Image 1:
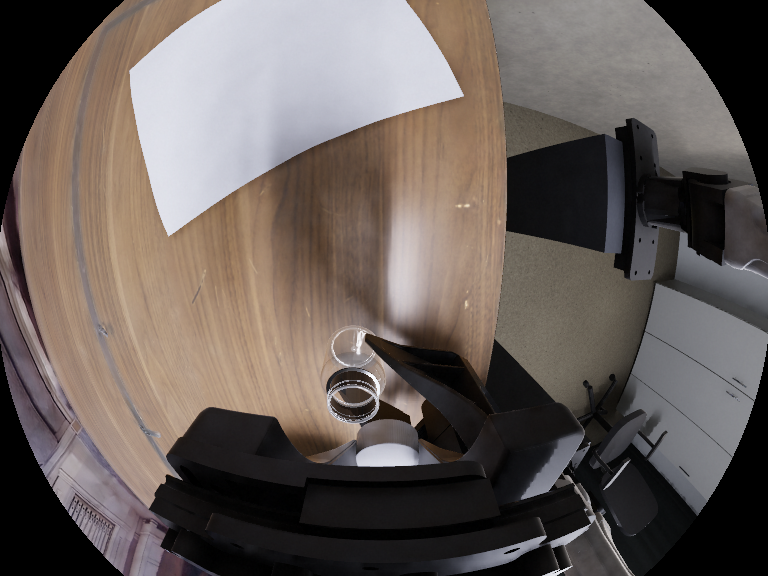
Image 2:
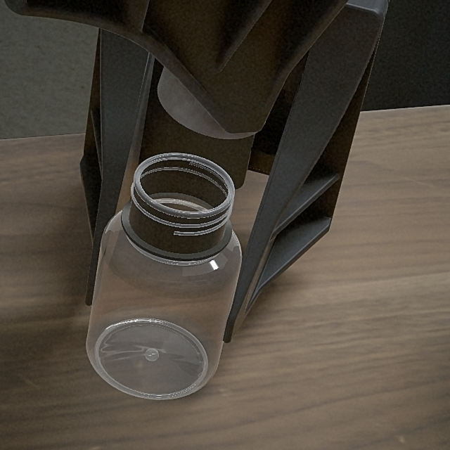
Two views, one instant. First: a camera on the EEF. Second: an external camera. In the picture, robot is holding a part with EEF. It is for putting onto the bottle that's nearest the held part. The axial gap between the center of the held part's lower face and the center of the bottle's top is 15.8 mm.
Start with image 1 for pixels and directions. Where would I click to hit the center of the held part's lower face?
(388, 437)

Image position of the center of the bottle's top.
(353, 406)

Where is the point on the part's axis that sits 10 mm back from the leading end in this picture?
(388, 450)

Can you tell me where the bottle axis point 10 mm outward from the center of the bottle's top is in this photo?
(353, 417)

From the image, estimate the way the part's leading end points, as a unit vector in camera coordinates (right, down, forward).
[-0.01, -0.36, 0.93]

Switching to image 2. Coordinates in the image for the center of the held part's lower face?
(212, 102)

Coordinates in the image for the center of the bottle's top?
(184, 182)

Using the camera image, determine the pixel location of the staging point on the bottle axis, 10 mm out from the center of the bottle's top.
(189, 157)

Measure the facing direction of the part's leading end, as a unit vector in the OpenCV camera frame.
[-0.28, 0.73, 0.63]

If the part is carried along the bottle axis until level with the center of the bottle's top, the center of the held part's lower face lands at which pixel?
(204, 141)

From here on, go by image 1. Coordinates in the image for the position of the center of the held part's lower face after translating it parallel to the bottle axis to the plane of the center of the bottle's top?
(385, 420)

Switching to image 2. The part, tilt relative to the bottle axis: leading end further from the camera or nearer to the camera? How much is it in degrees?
further, 2°

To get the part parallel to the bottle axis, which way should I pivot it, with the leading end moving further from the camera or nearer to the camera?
nearer

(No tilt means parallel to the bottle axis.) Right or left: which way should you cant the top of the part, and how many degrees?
Left, 6 degrees

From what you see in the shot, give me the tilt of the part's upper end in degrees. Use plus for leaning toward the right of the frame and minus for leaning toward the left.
6°

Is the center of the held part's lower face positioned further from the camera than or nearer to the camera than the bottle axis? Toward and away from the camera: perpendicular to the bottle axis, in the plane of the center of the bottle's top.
further

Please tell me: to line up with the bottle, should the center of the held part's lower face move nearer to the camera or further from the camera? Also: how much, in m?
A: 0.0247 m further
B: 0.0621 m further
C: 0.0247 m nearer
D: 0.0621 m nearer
C

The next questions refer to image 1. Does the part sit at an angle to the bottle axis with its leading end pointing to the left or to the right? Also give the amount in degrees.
right, 5°
